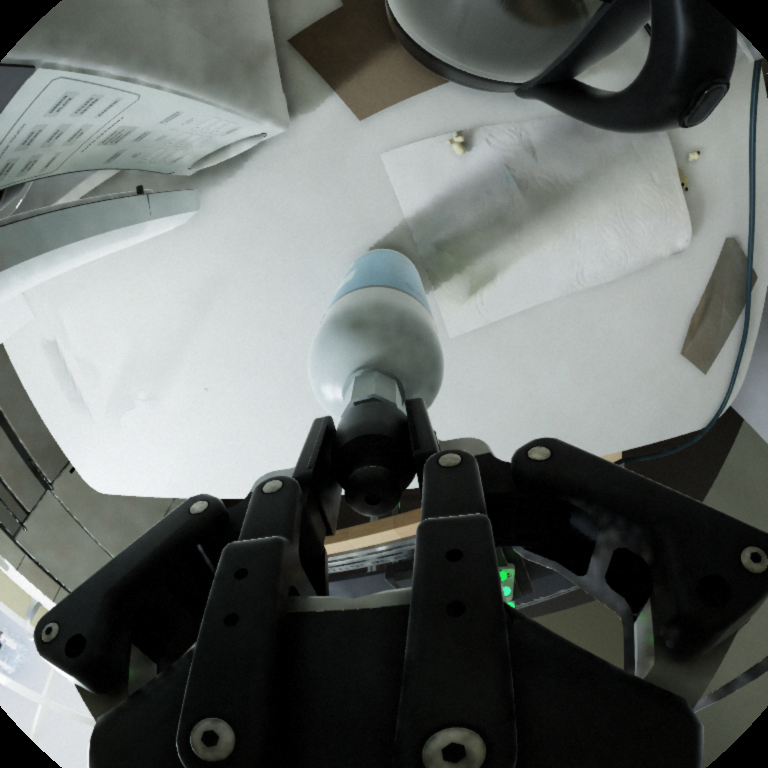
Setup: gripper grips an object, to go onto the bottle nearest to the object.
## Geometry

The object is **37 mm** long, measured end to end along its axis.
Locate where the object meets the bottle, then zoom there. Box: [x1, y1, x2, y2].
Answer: [290, 340, 480, 530]
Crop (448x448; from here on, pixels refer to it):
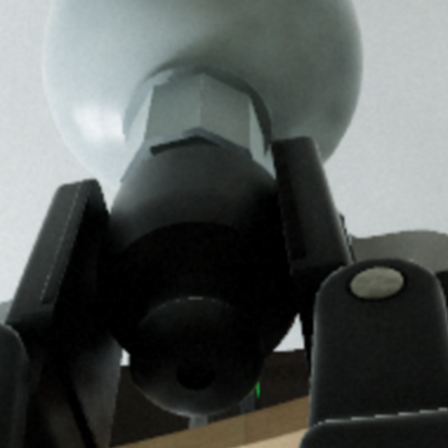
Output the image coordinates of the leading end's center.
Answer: (200, 225)
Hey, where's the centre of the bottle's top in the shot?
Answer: (192, 187)
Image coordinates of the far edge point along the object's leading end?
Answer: (195, 301)
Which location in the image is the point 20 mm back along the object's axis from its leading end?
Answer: (198, 296)
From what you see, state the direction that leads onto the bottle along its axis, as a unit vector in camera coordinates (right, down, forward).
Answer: [0.02, -0.52, 0.85]
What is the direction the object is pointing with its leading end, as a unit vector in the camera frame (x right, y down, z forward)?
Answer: [-0.01, -0.32, 0.95]
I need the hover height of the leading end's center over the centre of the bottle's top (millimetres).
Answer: 5.8
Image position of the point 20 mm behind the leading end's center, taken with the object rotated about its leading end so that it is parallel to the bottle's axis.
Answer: (195, 321)
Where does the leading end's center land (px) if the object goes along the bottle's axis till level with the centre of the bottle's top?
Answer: (202, 202)
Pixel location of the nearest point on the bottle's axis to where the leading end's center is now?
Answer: (190, 211)
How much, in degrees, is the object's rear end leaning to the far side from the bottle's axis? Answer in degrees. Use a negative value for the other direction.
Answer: -12.4
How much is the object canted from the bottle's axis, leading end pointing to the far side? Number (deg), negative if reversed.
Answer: 12.4
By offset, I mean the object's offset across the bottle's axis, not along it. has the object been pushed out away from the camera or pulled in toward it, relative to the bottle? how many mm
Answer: pushed out away from the camera, 2.7 mm
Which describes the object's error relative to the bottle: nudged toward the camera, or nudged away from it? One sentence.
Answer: It's nudged away from the camera.
